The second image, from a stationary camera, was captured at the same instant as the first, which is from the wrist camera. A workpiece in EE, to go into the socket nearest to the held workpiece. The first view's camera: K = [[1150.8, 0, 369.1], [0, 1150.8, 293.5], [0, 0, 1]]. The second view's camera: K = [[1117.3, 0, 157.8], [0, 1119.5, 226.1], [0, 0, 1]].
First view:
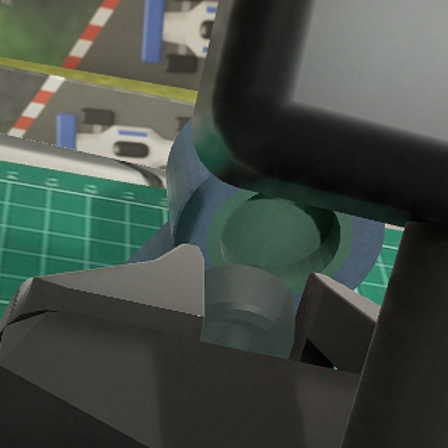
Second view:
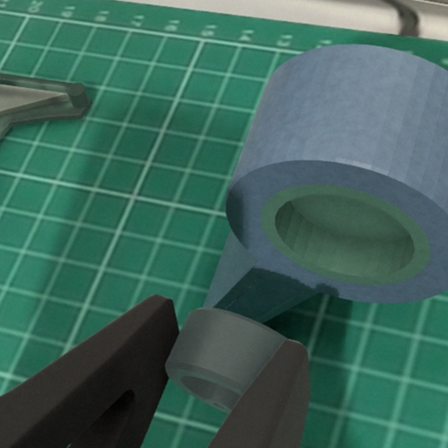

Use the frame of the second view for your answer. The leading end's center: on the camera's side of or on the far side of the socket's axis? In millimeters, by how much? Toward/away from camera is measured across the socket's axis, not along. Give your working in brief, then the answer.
The second view: leading end at [249, 336], socket at [343, 237]
The first view: leading end at [237, 305], socket at [281, 240]
Let g be the gap along the axis, d the offset away from the second view's camera, and s the offset to the right in the second view
s ≈ -10.0 mm
In the second view it looks 19.8 mm out along the axis: 0.85 g + 0.53 d + 0.02 s = 19.8
In the first view it looks -10.3 mm across the axis (right is positive): -0.64 d + 0.77 s = -10.3
Solving: g = 21.0 mm, d = 4.1 mm
Final answer: Far side, 4.1 mm

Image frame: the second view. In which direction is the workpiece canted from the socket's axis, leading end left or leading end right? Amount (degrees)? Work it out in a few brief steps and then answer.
Leading end at [249, 336]
10 mm back along its center line: [224, 391]
If it were straight, that would be at [231, 390]
The difference has a component of 6.4 px left
At about 6.29 px/mm, that's 6.4 / 6.29 = 1.0 mm
Its tail end leans asin(1.0 / 10) = 6° that way, so its leading end points right
Final answer: Right, 6°

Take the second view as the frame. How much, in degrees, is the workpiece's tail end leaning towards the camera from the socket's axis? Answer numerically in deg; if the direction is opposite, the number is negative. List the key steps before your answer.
Leading end at [249, 336]
10 mm back along its center line: [224, 391]
If it were straight, that would be at [231, 390]
The difference has a component of 4.2 px away from the camera
At about 2.47 px/mm, that's 4.2 / 2.47 = 1.7 mm
Its tail end leans asin(1.7 / 10) = 10° that way, so its leading end points towards the camera
Final answer: -10

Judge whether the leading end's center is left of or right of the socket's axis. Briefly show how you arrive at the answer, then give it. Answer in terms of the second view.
Leading end at [249, 336], socket at [343, 237]
Gap along the axis ≈ 21.1 mm
Pushed straight in, it lands at [283, 231]
Its miss has a component of 59.2 px left
Scale that way ≈ 5.92 px/mm
Offset = 59.2 / 5.92 = 10.0 mm
Final answer: Left

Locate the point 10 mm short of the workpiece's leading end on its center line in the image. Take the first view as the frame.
[233, 345]

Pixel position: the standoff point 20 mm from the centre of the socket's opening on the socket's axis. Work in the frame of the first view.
[295, 302]

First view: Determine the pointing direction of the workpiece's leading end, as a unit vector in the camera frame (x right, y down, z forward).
[-0.02, -0.69, 0.73]

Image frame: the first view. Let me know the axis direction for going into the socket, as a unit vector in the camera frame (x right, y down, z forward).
[-0.19, -0.61, 0.77]

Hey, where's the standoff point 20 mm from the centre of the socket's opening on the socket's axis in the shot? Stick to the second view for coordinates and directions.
[313, 339]

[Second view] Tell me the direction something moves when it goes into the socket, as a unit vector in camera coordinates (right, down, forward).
[0.32, -0.81, 0.49]

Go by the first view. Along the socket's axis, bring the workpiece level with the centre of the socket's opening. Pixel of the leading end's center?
[226, 238]
